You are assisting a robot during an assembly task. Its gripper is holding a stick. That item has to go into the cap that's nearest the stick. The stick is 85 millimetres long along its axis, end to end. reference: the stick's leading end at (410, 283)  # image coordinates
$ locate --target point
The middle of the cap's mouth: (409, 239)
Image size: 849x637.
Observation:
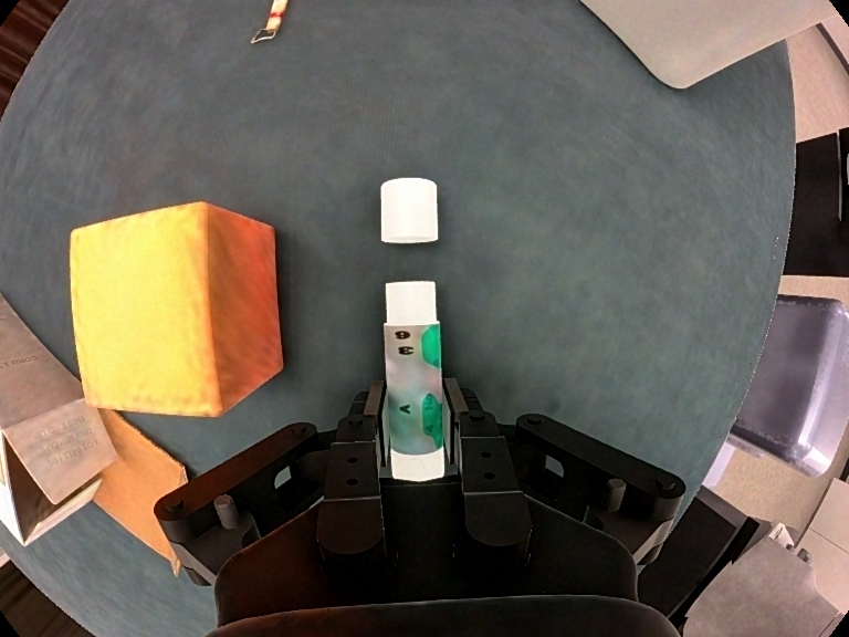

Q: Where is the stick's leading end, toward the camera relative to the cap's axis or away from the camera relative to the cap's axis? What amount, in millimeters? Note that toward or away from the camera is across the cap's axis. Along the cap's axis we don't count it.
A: Unclear from this view: probably between 10.0 mm toward and 6.0 mm away. A closer look or another angle would help.
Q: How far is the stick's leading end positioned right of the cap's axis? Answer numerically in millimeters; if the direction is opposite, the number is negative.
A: -0.2
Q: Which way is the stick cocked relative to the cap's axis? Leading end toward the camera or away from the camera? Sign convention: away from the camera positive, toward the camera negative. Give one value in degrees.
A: 4
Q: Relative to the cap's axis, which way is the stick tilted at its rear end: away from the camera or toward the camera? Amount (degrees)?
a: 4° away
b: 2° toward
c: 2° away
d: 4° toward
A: d
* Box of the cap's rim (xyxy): [385, 236, 434, 242]
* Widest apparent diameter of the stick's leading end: 49 px
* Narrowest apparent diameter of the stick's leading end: 3 px
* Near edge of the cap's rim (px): (409, 236)
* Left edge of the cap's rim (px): (385, 240)
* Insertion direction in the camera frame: [-0.02, -0.99, -0.10]
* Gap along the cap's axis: 18.3 mm
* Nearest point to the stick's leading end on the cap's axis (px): (410, 283)
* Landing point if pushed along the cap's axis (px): (409, 239)
